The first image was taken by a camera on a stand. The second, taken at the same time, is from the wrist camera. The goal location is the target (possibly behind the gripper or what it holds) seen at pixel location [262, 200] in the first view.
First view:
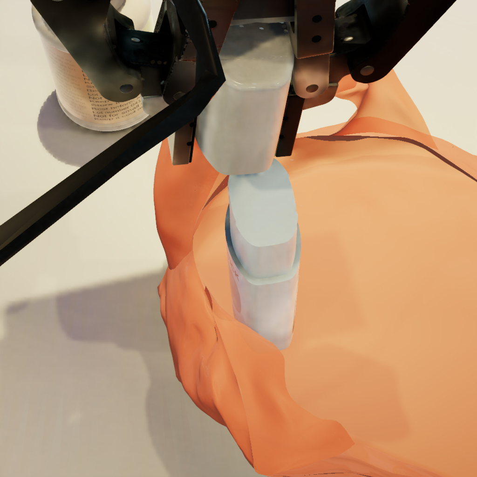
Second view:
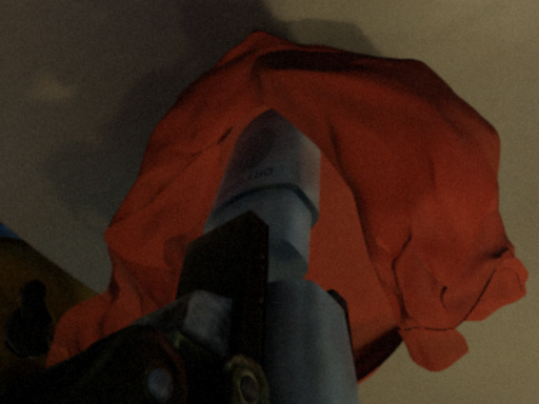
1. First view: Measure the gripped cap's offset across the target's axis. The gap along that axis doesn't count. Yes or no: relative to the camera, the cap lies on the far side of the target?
Yes

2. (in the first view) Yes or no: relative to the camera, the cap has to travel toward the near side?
Yes

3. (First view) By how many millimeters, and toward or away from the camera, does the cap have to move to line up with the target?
12.4 mm toward the camera.

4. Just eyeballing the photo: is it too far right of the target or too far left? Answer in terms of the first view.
It's too far left.

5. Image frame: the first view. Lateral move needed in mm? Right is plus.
9.5 mm

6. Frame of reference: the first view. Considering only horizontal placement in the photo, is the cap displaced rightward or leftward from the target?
It's displaced leftward.

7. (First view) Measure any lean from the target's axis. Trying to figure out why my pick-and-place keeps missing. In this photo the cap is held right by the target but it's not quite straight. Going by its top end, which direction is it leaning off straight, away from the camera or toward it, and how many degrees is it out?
Away from the camera, 5°

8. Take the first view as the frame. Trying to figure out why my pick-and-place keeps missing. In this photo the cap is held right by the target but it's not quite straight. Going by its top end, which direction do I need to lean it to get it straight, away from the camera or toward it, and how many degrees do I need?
Toward the camera, 5°

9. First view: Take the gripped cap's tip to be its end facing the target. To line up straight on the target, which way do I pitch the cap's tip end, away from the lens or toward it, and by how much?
Away from the lens, 5°

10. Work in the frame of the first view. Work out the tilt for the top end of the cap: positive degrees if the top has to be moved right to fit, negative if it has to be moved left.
-7°

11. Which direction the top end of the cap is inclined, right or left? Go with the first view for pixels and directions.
It is inclined to the right.
